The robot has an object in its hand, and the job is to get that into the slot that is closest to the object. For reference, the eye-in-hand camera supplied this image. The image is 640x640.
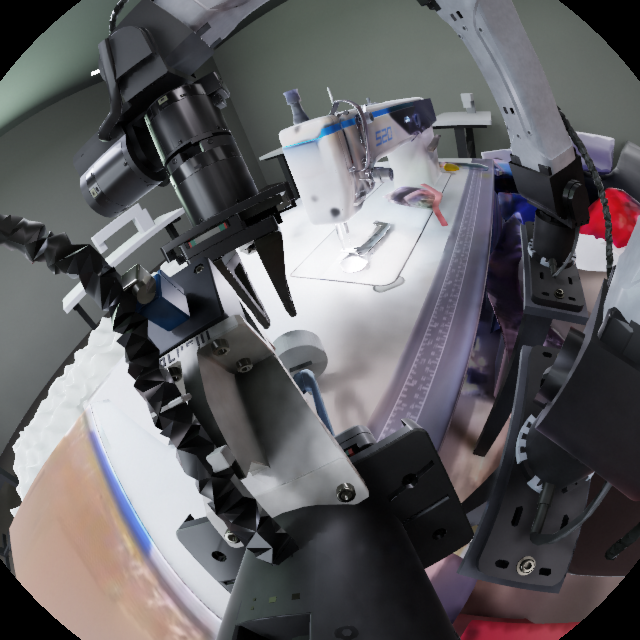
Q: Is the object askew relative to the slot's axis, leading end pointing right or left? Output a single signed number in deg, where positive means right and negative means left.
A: 0

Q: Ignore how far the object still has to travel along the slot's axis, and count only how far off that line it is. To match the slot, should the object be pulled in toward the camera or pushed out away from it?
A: Pulled in

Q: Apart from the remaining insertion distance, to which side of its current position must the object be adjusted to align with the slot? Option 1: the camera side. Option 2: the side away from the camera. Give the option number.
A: 1

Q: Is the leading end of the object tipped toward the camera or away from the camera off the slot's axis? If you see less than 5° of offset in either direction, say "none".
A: none

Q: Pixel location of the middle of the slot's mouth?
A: (300, 366)

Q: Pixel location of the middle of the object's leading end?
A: (301, 372)

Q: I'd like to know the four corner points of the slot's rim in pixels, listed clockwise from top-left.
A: (287, 369), (311, 360), (312, 364), (289, 372)

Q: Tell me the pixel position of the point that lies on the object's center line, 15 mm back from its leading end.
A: (304, 385)

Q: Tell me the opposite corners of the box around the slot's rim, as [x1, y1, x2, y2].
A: [287, 360, 312, 372]

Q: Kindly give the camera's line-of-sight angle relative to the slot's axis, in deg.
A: 48°

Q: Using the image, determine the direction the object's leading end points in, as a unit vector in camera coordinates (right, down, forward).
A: [-0.24, -0.59, 0.77]

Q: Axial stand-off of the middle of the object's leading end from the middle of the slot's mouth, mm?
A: 4 mm

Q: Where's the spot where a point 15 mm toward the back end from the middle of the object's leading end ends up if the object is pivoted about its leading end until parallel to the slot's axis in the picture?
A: (304, 385)

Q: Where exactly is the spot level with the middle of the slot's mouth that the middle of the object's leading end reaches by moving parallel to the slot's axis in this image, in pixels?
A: (300, 369)
